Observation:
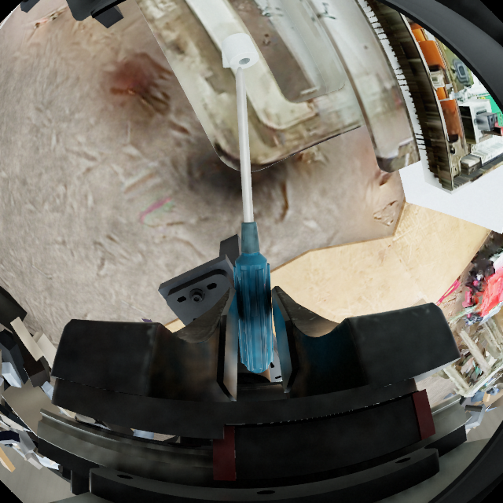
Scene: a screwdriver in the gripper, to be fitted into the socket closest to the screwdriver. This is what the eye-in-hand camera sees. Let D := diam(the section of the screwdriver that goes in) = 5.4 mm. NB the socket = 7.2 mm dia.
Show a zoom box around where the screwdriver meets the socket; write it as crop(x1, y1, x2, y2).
crop(190, 20, 290, 120)
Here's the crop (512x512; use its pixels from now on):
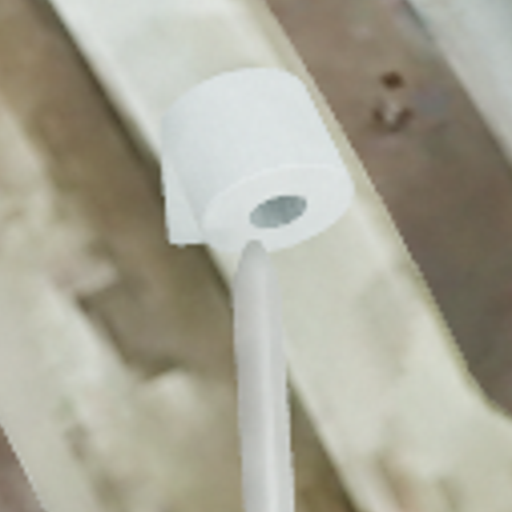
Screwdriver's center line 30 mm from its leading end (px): (265, 461)
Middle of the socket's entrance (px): (278, 211)
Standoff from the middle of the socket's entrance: 0.3 cm
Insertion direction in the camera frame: [-0.32, -0.92, -0.22]
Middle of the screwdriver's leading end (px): (253, 240)
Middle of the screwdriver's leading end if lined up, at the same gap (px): (286, 231)
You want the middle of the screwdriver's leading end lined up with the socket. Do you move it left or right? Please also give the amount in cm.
Right, 0.4 cm
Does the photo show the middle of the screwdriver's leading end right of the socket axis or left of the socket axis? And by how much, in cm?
Left, 0.4 cm
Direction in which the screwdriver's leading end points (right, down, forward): [-0.05, -0.97, -0.25]
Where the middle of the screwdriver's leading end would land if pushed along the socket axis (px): (245, 220)
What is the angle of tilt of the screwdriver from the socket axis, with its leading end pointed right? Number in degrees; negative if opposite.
15
